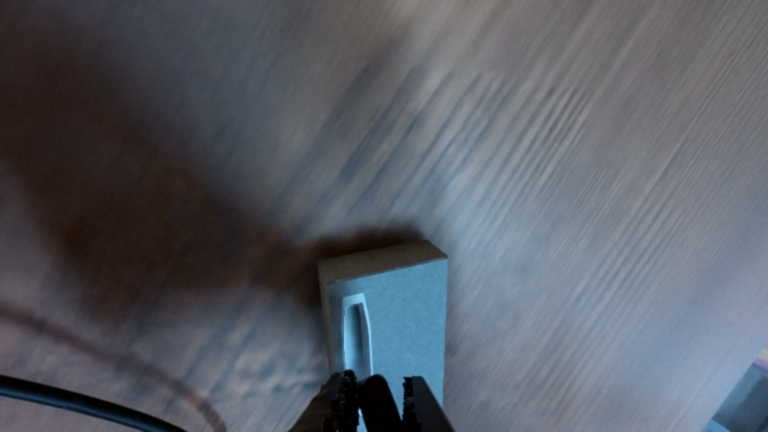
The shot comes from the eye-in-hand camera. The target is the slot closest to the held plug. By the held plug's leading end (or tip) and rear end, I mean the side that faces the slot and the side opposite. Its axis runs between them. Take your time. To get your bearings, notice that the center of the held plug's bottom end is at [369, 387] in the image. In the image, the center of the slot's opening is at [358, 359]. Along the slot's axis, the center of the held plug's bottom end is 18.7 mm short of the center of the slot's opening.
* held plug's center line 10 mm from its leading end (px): [382, 426]
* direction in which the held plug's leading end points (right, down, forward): [-0.37, -0.64, 0.67]
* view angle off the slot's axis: 45°
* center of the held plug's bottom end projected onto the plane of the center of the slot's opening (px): [351, 344]
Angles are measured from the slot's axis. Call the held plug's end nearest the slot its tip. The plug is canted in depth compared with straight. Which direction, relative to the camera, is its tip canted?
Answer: Toward the camera
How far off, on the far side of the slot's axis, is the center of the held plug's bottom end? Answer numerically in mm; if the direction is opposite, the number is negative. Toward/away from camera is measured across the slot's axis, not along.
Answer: -7.4
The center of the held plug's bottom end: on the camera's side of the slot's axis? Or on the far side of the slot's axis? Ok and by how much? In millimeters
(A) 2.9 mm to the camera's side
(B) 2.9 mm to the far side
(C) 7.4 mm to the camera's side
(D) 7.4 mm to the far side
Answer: C
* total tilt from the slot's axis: 23°
